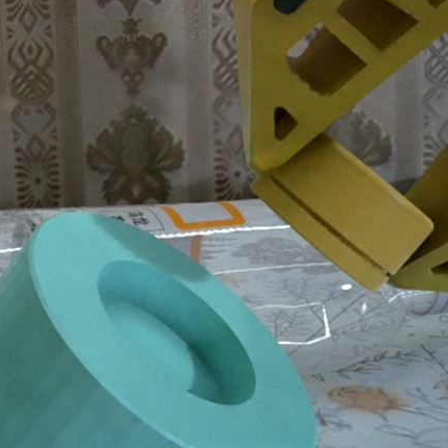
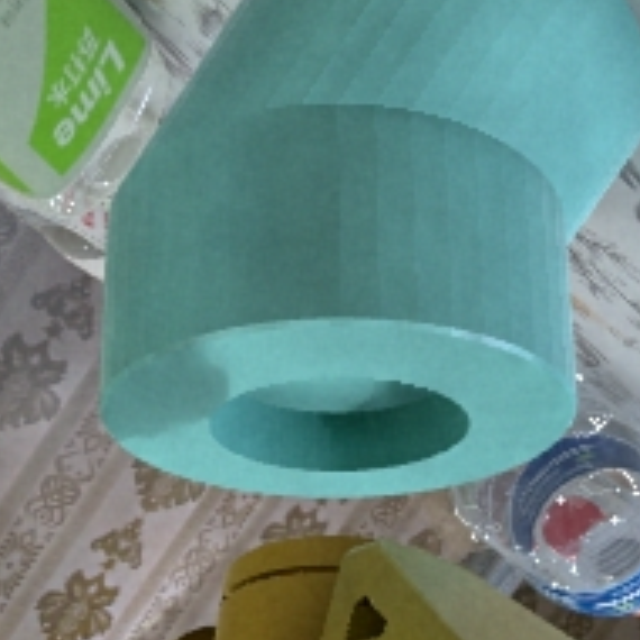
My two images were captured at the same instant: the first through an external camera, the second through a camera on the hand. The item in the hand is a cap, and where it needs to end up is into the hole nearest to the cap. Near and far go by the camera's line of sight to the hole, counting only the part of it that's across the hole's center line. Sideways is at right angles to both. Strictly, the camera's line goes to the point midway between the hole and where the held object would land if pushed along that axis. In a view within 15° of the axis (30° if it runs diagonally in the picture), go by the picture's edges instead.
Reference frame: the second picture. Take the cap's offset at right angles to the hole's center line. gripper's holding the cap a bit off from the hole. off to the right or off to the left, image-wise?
to the right

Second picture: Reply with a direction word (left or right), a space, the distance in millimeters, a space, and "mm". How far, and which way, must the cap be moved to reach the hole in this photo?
left 1.0 mm

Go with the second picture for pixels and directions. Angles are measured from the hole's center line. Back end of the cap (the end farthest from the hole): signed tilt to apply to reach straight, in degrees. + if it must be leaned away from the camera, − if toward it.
13°

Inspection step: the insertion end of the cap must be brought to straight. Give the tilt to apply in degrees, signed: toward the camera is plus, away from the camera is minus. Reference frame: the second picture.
13°

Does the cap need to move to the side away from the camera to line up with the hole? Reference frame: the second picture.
Yes

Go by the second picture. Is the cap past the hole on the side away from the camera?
No

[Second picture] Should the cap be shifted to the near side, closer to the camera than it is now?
No

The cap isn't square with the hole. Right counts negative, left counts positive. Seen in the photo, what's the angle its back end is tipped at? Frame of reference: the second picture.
5°
